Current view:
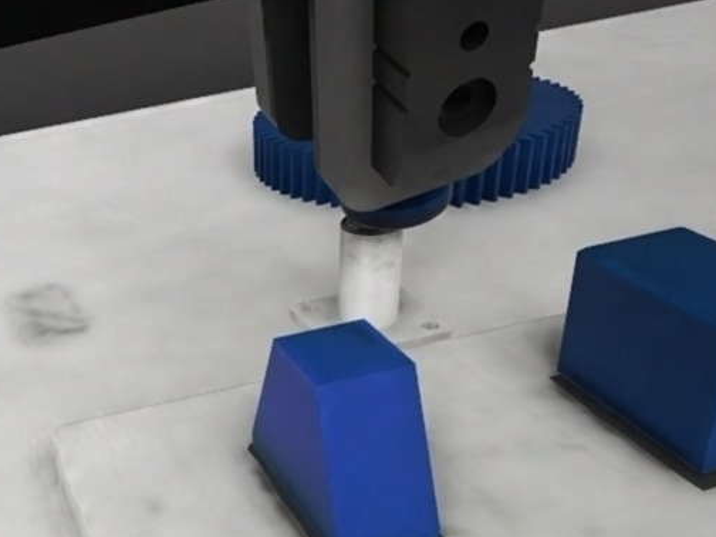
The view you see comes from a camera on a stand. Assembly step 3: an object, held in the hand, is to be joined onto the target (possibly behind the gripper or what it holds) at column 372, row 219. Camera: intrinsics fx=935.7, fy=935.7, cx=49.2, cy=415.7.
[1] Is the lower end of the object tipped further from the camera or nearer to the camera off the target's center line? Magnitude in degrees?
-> 15 deg further
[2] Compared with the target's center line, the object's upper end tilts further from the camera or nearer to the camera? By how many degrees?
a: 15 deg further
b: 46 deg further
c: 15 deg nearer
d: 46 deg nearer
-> c
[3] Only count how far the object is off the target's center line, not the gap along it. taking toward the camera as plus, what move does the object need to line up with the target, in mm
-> +2.0 mm
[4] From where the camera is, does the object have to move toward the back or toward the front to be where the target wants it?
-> front
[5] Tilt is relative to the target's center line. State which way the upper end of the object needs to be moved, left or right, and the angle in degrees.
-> Right, 2 degrees
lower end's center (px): (394, 199)
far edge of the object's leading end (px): (395, 169)
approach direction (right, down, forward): [0.14, 0.84, 0.53]
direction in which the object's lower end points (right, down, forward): [0.24, 0.67, 0.70]
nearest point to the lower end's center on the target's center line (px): (372, 205)
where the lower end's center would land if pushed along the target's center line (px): (393, 214)
